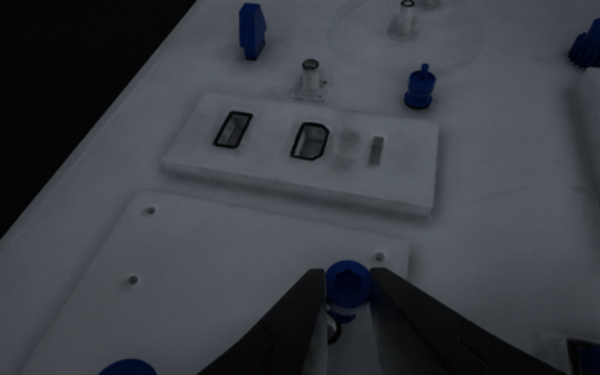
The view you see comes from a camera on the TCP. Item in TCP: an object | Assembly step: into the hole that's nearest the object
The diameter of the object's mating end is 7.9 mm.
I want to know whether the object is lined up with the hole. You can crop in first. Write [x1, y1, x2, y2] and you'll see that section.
[270, 230, 410, 370]
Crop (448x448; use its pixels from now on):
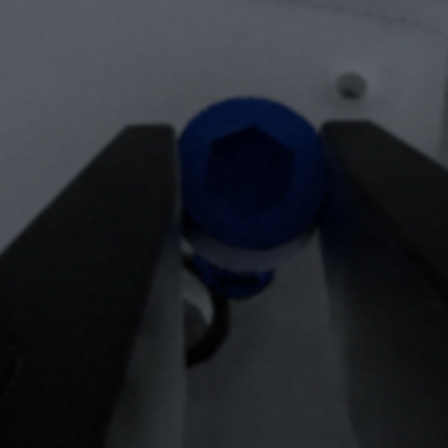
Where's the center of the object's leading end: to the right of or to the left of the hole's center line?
Right
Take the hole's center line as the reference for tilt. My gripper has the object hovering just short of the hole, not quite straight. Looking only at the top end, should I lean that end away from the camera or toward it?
Away from the camera.
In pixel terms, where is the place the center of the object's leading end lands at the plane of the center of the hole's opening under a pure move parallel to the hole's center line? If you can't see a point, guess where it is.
(232, 285)
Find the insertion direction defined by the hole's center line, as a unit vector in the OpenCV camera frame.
[0.04, 0.63, 0.78]
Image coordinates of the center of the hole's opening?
(165, 307)
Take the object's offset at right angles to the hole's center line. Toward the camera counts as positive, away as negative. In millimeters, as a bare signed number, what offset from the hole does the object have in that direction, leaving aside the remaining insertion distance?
-2.7
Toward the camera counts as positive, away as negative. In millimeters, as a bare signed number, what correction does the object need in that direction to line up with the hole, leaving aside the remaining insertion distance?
2.7
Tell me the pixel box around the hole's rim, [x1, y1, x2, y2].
[119, 262, 211, 354]
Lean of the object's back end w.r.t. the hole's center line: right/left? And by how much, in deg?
Right, 1°
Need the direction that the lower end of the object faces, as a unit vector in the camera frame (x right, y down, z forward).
[0.05, 0.51, 0.86]
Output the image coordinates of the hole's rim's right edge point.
(212, 311)
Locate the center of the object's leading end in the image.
(235, 258)
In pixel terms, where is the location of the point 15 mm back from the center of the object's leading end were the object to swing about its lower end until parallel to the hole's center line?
(241, 191)
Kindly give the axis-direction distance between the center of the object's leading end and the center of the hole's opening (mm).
6.9 mm
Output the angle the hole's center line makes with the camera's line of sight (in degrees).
20°
